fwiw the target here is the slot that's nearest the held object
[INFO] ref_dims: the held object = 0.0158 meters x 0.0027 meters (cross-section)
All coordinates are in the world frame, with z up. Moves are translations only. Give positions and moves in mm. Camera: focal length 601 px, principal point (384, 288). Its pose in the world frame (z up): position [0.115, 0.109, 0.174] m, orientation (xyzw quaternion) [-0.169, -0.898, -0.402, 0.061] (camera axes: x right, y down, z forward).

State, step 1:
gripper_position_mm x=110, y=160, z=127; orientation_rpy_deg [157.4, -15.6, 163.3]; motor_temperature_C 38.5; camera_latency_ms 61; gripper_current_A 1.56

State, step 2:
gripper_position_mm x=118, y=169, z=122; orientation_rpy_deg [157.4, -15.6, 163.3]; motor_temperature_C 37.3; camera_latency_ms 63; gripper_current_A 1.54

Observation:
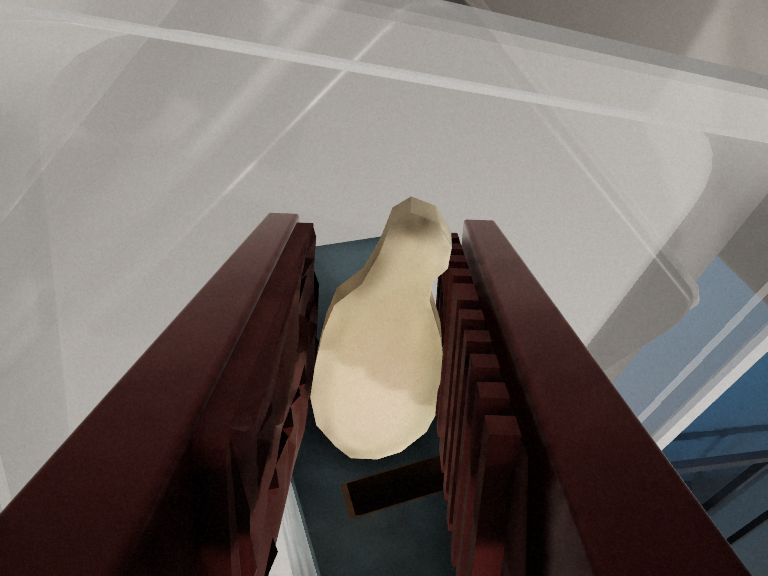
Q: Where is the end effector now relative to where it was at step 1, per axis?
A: x=8, y=9, z=-5
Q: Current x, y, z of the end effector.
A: x=118, y=169, z=122
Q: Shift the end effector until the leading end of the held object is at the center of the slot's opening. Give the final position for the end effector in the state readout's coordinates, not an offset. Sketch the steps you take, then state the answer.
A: Now at x=118, y=169, z=122
Move by x=-4, y=8, z=2
x: 118 - 4 = 114
y: 169 + 8 = 177
z: 122 + 2 = 124
Final answer: x=114, y=177, z=124
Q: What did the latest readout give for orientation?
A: [157.4, -15.6, 163.3]
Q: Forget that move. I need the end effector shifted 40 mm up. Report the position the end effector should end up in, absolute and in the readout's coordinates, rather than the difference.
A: x=118, y=169, z=162
